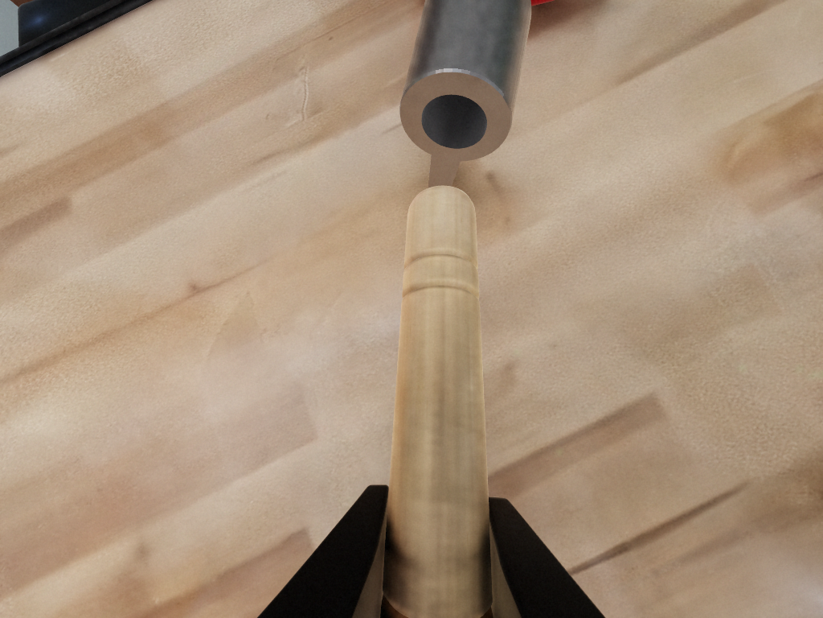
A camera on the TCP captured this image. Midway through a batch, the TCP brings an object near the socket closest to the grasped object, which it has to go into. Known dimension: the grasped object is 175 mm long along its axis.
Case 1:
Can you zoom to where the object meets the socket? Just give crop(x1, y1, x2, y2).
crop(160, 0, 670, 510)
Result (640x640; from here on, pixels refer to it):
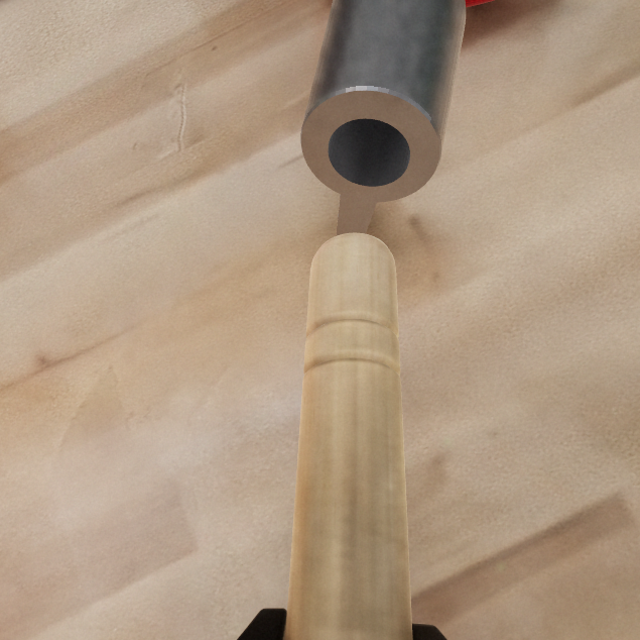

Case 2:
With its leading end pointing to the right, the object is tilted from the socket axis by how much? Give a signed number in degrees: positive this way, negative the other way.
-9

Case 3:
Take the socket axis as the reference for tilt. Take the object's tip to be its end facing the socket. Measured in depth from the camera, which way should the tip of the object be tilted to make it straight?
Toward the camera

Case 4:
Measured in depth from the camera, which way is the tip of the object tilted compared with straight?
Away from the camera

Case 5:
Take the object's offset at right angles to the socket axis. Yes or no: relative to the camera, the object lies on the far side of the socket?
No

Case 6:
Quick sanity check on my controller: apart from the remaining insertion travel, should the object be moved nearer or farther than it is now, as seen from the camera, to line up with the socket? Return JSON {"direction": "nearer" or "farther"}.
{"direction": "farther"}

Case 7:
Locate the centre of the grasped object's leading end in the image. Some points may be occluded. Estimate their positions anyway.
[353, 254]

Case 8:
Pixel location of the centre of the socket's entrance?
[368, 156]

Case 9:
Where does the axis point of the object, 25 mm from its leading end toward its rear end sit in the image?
[351, 369]

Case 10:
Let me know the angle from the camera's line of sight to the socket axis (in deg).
49°

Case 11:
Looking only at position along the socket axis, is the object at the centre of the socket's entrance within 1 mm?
no

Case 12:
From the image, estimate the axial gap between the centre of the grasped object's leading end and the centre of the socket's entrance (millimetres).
24 mm

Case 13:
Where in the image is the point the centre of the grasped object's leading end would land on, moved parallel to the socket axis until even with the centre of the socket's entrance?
[375, 148]

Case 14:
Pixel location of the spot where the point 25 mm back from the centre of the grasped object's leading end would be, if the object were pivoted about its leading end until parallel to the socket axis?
[327, 375]
